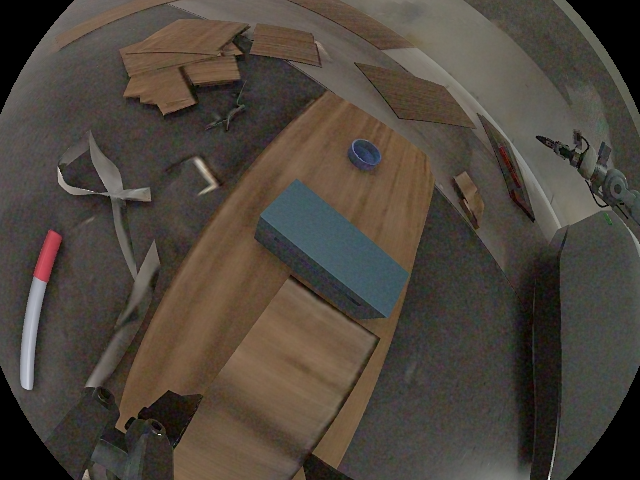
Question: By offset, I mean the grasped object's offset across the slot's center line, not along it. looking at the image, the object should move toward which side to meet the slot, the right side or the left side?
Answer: the left side
